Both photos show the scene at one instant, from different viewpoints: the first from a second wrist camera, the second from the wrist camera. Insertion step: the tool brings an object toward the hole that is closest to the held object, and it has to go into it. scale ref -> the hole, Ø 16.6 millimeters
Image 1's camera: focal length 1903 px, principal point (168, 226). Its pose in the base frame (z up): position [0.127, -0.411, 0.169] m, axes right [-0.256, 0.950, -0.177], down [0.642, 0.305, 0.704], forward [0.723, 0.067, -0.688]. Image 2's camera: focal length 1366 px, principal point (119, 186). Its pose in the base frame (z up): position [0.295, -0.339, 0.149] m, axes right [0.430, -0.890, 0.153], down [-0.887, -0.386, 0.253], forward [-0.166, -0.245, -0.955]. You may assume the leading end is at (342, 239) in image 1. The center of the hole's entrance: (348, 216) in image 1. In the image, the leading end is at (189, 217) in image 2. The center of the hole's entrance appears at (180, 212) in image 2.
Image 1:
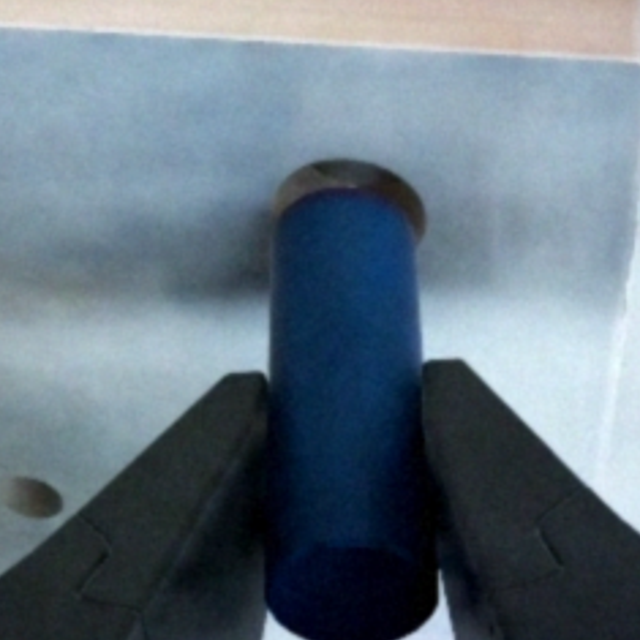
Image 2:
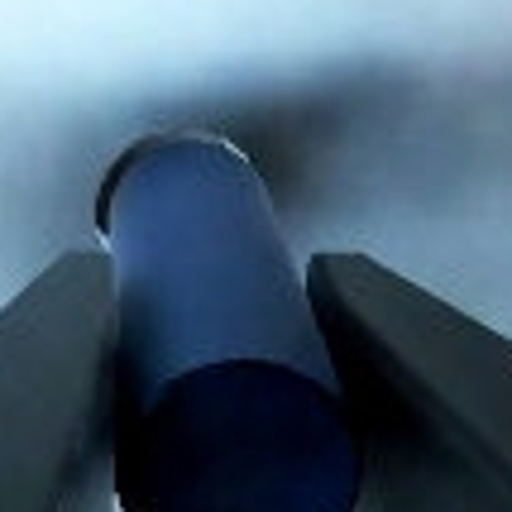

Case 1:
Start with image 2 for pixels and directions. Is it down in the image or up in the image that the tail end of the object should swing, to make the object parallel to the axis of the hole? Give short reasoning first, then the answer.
Leading end at (189, 217)
30 mm back along its center line: (214, 348)
If it were straight, that would be at (269, 325)
The difference has a component of 21.3 px down in the image
At about 12.33 px/mm, that's 21.3 / 12.33 = 1.7 mm
Its tail end leans asin(1.7 / 30) = 3° that way, so its leading end points up in the image
=> Up
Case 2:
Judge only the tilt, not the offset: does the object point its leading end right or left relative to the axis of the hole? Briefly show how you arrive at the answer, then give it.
Leading end at (189, 217)
30 mm back along its center line: (214, 348)
If it were straight, that would be at (269, 325)
The difference has a component of 53.2 px left
At about 12.83 px/mm, that's 53.2 / 12.83 = 4.1 mm
Its tail end leans asin(4.1 / 30) = 8° that way, so its leading end points right
=> Right
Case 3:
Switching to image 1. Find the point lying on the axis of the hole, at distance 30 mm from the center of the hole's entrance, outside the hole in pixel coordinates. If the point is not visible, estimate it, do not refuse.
(314, 428)
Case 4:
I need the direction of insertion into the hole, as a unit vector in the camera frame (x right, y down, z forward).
[0.18, -0.70, 0.69]
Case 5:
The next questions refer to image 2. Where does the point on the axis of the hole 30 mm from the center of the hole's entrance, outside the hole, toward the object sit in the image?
(255, 316)
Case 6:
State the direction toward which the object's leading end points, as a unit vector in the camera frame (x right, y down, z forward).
[-0.02, -0.31, 0.95]
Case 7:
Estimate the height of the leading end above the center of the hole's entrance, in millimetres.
3.1 mm
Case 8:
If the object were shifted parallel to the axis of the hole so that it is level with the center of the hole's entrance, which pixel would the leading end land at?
(183, 208)
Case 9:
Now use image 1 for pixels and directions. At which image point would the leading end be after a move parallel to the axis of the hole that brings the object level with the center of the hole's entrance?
(345, 219)
